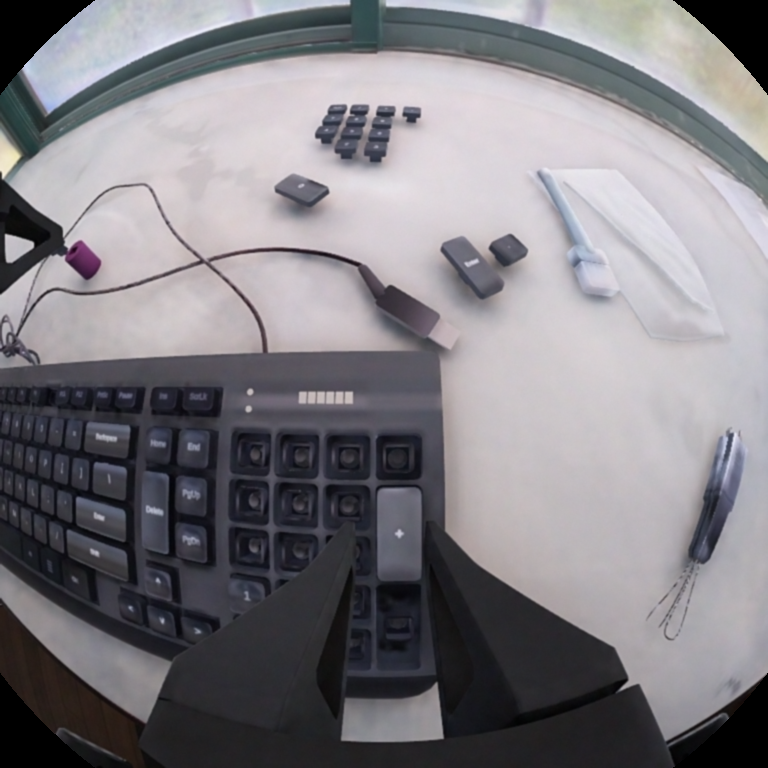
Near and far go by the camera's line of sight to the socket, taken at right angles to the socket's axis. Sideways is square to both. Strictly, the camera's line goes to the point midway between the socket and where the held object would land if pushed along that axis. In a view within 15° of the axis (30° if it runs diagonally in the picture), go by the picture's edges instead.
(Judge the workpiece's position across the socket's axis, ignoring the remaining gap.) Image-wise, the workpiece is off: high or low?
Low
